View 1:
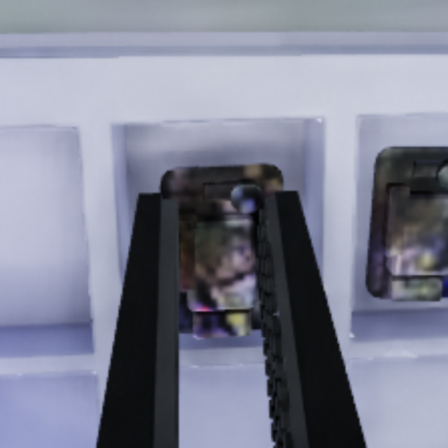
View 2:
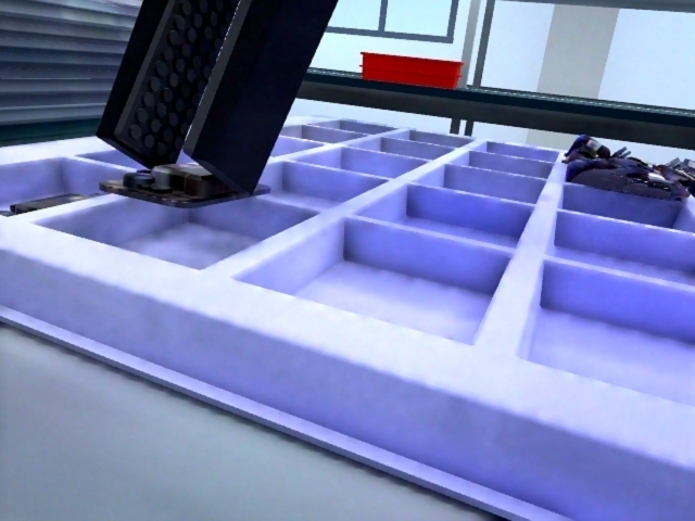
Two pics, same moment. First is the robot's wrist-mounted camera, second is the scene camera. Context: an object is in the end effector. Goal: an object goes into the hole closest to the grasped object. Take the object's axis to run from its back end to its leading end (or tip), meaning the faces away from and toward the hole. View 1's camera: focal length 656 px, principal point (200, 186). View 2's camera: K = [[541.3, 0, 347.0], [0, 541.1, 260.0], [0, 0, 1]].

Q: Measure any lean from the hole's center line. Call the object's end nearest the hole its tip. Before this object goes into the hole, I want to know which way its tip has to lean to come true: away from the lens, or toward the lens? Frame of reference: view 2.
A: Away from the lens

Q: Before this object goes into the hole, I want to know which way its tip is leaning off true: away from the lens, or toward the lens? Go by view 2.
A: Toward the lens

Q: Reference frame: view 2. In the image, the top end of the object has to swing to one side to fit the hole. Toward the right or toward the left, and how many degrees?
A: Toward the left, 3°

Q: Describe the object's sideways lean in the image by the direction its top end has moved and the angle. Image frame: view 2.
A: Right, 3°
